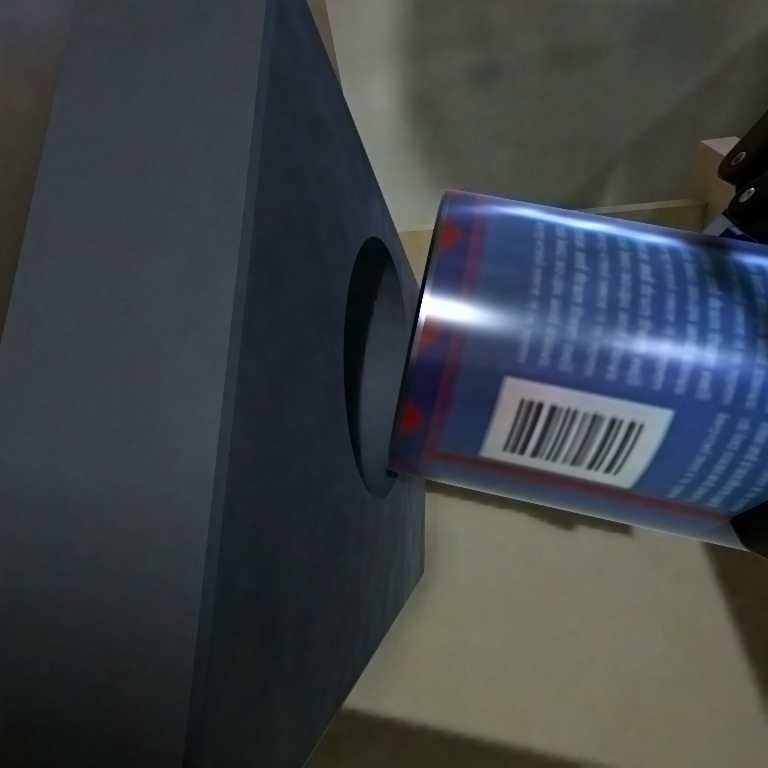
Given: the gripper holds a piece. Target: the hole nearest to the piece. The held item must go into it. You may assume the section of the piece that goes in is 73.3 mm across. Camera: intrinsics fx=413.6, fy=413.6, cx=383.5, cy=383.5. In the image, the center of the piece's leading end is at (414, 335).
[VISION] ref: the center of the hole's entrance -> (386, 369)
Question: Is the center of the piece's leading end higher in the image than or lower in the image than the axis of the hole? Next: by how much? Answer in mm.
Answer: 9.4 mm higher
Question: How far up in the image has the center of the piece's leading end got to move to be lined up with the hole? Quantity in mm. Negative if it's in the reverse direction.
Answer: -9.4
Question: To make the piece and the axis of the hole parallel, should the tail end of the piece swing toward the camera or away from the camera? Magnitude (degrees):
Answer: 9 degrees toward
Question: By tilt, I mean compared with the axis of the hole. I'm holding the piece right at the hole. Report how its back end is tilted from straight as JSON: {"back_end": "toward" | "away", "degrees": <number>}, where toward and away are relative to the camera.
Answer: {"back_end": "away", "degrees": 9}
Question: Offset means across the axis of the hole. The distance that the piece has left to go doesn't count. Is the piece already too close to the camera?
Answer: Yes
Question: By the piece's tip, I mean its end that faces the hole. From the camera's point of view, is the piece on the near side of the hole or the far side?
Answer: The near side.
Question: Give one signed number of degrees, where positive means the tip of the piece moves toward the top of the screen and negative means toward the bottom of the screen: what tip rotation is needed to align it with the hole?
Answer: -13
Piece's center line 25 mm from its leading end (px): (505, 353)
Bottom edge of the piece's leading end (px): (387, 463)
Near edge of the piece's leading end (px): (410, 334)
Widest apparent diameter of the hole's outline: 262 px
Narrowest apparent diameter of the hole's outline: 65 px
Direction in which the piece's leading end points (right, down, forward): [-0.98, -0.21, 0.07]
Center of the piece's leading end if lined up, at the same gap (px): (420, 368)
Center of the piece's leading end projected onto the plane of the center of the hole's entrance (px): (376, 336)
